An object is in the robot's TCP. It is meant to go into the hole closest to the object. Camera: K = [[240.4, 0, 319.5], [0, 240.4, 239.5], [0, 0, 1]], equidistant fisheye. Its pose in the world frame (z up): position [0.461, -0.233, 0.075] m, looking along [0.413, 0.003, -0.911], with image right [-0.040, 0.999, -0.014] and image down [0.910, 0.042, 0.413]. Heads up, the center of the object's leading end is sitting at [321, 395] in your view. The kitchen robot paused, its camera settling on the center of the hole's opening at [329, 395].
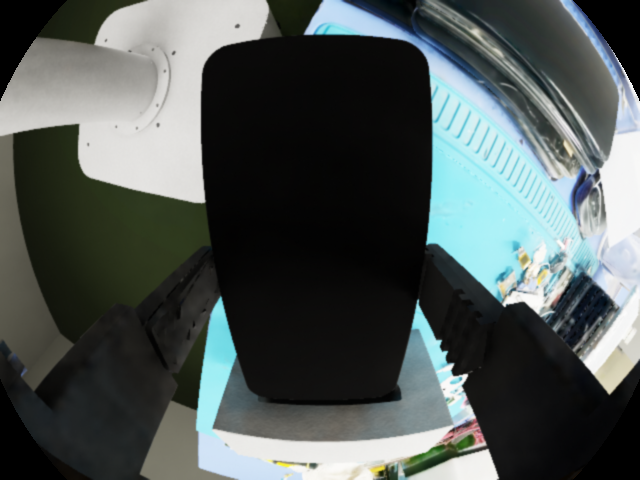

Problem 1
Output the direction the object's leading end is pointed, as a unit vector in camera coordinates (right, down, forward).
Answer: [0.02, 0.95, 0.31]
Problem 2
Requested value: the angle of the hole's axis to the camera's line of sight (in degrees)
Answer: 29
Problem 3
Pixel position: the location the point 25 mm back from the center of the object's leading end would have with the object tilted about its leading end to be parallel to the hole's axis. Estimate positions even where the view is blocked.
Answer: [320, 363]
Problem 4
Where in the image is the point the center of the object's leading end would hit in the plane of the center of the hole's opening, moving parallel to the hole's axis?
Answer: [322, 402]
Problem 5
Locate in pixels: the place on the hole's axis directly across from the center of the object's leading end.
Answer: [329, 388]
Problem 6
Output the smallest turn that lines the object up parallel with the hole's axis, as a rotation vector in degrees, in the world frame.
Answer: [0, 6, 0]
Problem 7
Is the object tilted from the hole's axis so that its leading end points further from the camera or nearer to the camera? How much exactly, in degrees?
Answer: 6° nearer
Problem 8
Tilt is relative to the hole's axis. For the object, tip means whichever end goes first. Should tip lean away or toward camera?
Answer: away
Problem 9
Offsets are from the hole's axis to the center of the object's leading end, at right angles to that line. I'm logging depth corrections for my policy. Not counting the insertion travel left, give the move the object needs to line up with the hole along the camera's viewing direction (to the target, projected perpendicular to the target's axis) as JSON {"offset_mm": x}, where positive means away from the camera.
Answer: {"offset_mm": 3.7}
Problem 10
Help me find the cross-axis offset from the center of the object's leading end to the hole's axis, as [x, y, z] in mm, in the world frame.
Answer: [-0.2, 3.4, -3.7]
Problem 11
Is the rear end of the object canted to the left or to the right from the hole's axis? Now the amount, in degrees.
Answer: 1° right
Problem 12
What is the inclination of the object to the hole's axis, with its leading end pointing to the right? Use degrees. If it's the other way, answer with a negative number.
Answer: -1
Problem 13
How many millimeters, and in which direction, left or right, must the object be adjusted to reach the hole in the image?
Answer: 3.5 mm, right
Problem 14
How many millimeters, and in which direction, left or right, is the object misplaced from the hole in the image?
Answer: 3.5 mm, left
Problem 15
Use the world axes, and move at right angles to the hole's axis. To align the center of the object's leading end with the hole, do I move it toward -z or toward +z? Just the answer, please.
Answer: -z
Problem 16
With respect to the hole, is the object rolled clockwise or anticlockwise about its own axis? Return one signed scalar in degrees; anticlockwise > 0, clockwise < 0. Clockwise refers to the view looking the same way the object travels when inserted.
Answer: 1
